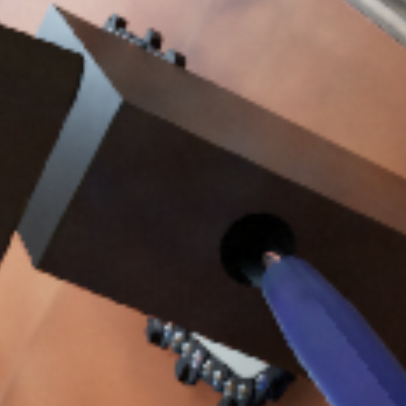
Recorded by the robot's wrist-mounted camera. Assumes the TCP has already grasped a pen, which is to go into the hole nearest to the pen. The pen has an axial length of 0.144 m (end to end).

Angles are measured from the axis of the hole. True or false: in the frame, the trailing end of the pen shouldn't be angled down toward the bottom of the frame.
True

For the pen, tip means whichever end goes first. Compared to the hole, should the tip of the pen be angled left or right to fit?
Right.

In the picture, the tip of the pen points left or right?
left

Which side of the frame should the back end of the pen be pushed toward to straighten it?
Left
